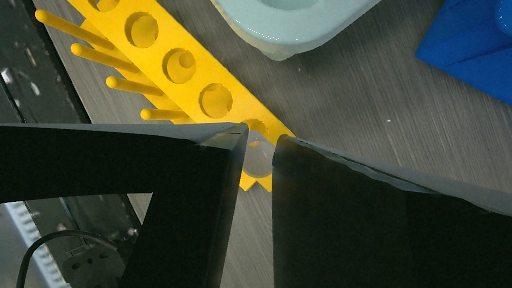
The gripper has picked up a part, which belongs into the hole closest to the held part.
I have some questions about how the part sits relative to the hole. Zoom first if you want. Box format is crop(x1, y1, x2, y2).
crop(200, 90, 300, 190)
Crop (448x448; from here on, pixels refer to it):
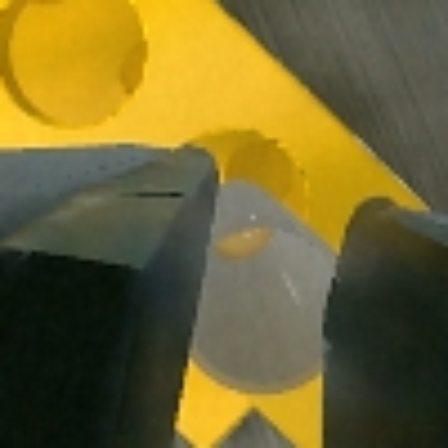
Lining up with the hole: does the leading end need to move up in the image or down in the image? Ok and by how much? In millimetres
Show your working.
Leading end at (237, 219), hole at (232, 205)
Gap along the axis ≈ 3.1 mm
Pushed straight in, it lands at (238, 217)
Its miss has a component of 12.0 px down in the image
Scale that way ≈ 6.95 px/mm
Offset = 12.0 / 6.95 = 1.7 mm
Final answer: up, 1.7 mm
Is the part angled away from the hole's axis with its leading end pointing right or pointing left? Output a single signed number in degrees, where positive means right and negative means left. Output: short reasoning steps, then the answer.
Leading end at (237, 219)
50 mm back along its center line: (250, 262)
If it were straight, that would be at (197, 274)
The difference has a component of 52.0 px right
At about 10.95 px/mm, that's 52.0 / 10.95 = 4.7 mm
Its back end leans asin(4.7 / 50) = 5° that way, so its leading end points left
Final answer: -5
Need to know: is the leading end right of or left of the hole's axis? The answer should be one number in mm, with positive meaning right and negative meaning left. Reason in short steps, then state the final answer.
Leading end at (237, 219), hole at (232, 205)
Gap along the axis ≈ 3.1 mm
Pushed straight in, it lands at (238, 217)
Its miss has a component of 6.4 px right
Scale that way ≈ 6.96 px/mm
Offset = 6.4 / 6.96 = 0.9 mm
Final answer: +0.9
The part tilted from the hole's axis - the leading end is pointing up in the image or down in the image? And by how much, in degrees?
down, 1 degree
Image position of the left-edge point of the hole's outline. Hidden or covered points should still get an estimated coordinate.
(157, 205)
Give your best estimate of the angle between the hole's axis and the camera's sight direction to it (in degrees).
7 degrees
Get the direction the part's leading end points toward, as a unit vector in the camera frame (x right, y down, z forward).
[-0.04, -0.10, 0.99]
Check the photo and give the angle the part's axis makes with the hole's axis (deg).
6 degrees
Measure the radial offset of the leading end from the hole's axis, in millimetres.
2.0 mm
